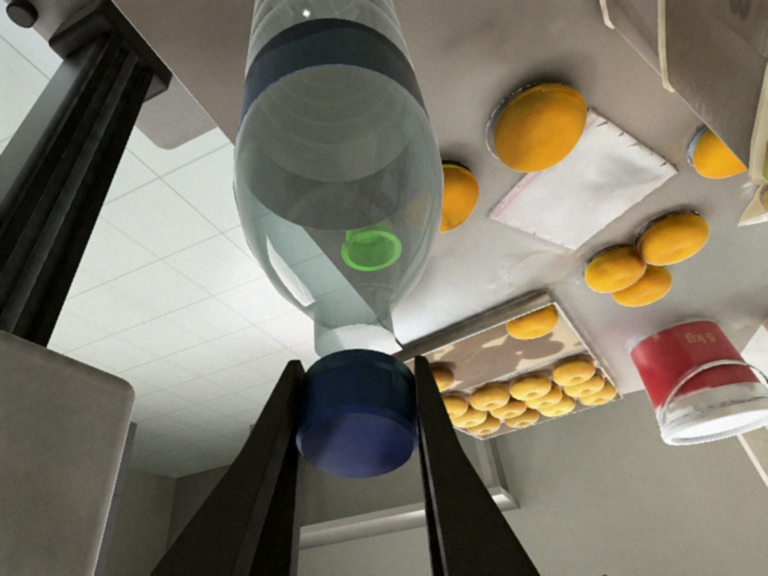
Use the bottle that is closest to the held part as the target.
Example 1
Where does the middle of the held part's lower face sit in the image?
x=359, y=389
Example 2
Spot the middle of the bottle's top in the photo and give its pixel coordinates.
x=355, y=345
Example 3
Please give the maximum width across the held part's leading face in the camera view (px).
115
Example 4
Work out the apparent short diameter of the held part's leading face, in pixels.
75
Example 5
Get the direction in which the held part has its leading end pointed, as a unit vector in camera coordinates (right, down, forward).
[-0.02, -0.60, 0.80]
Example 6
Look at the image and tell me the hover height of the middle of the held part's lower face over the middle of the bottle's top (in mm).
13.5
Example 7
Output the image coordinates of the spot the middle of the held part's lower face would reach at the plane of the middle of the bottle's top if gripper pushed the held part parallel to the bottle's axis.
x=356, y=351
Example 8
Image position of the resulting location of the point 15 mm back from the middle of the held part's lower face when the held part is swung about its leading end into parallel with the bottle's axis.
x=363, y=438
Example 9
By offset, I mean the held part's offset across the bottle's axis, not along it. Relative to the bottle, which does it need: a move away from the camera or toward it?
toward
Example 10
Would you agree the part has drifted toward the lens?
No
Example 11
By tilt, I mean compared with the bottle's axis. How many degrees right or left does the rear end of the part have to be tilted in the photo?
6° right.
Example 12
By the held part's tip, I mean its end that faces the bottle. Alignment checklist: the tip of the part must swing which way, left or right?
left
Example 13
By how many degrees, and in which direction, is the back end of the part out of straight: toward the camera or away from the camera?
17°, toward the camera
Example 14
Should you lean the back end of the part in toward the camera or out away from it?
away
